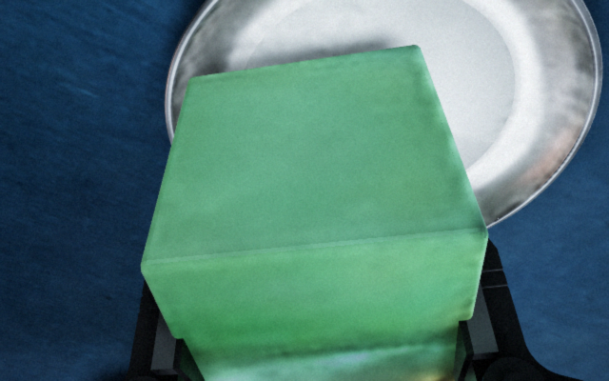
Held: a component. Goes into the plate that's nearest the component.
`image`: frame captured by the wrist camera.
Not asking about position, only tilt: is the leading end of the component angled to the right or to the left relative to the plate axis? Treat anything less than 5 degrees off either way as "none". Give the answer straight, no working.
none
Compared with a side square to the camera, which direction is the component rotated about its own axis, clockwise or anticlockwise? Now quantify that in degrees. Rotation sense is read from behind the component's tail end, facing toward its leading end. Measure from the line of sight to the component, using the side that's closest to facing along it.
Anticlockwise, 5 degrees
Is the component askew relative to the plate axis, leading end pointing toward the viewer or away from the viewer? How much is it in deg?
Away, 5 degrees
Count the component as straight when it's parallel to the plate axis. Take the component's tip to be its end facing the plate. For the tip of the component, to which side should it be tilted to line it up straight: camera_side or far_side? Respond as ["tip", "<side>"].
["tip", "camera_side"]
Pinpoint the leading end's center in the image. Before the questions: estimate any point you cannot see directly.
(312, 152)
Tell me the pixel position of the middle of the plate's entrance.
(376, 137)
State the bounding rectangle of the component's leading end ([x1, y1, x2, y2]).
[184, 43, 420, 233]
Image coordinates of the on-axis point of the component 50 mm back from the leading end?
(313, 275)
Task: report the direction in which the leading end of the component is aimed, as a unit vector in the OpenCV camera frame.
[0.01, -0.68, 0.73]
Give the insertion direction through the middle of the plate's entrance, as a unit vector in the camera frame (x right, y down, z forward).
[0.01, -0.74, 0.68]
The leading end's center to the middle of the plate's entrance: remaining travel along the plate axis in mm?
6.3 mm
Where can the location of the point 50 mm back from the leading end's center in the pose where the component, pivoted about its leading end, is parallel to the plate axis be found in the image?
(313, 284)
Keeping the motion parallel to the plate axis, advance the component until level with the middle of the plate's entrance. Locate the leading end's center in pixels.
(312, 139)
